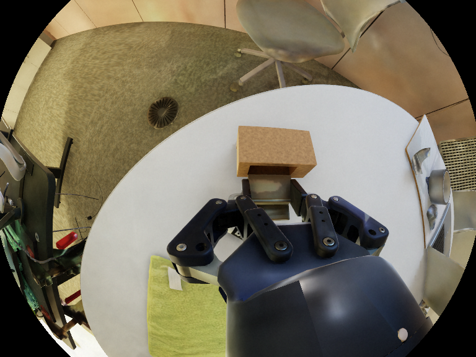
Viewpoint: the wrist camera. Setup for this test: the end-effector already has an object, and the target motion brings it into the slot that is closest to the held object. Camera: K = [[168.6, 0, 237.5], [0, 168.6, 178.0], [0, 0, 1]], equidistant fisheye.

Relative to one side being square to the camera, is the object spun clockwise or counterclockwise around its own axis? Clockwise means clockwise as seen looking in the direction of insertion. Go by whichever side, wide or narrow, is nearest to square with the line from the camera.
Clockwise

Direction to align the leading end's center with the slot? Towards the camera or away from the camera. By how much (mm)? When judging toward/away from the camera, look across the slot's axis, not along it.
Hard to tell from this view: somewhere between 16 mm towards and 5 mm towards. A closer look or another angle would help.

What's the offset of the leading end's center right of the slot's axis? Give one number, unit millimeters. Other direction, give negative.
-4

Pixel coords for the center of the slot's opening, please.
[271, 170]

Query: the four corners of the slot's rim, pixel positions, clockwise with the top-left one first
[250, 165], [297, 166], [290, 175], [247, 174]

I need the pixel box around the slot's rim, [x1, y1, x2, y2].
[247, 165, 297, 175]

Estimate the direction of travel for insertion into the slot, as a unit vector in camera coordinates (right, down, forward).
[-0.01, -0.93, 0.36]

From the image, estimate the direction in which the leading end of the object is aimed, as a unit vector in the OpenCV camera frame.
[0.00, -0.92, 0.38]

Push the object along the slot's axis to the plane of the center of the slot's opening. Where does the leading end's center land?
[267, 174]

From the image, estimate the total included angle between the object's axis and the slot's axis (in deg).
2
